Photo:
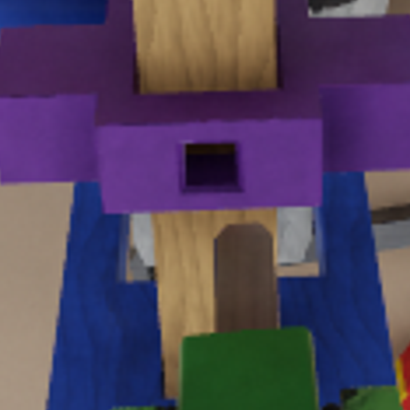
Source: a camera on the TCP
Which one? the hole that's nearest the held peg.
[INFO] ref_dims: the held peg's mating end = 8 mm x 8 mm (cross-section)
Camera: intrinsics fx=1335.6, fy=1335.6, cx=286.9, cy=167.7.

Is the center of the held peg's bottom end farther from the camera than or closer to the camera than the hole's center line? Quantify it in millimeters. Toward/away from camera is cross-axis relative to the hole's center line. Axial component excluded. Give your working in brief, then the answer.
Leading end at (244,236), hole at (210,167)
Gap along the axis ≈ 27.3 mm
Pushed straight in, it lands at (240,124)
Its miss has a component of 42.9 px closer to the camera
Scale that way ≈ 5.07 px/mm
Offset = 42.9 / 5.07 = 8.5 mm
Answer: 8.5 mm closer

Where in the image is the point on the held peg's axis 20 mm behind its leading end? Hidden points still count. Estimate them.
(248,329)

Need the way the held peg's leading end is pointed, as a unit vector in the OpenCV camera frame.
[-0.05, -0.55, 0.83]

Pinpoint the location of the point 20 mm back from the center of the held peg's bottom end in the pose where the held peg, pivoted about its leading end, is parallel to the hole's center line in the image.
(248,337)

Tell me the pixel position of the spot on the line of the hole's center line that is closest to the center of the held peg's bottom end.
(211,282)

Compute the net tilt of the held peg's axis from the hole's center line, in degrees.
4
